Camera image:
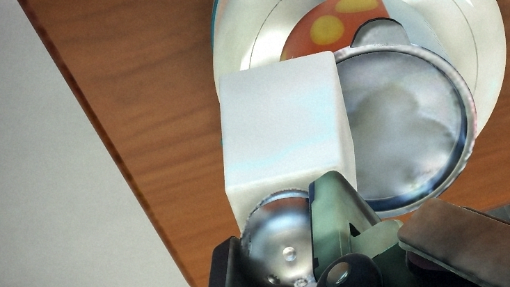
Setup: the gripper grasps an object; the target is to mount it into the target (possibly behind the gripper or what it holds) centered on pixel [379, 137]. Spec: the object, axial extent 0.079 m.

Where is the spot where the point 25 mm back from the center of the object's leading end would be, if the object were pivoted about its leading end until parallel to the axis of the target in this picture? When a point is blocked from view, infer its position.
(290, 150)
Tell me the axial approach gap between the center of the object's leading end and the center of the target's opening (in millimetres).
1.1
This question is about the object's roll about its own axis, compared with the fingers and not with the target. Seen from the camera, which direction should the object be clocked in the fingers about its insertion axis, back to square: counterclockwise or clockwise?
counterclockwise
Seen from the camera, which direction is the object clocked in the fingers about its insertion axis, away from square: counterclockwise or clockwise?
clockwise
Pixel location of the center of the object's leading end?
(288, 112)
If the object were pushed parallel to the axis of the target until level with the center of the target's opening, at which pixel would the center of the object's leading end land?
(288, 110)
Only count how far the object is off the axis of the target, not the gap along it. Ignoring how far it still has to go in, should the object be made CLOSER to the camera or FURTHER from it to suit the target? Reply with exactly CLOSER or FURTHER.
FURTHER
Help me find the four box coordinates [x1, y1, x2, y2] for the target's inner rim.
[290, 52, 467, 211]
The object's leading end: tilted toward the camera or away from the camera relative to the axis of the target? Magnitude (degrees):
2 degrees toward
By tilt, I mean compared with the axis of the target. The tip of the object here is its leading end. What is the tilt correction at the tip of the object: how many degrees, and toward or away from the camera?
2° away from the camera
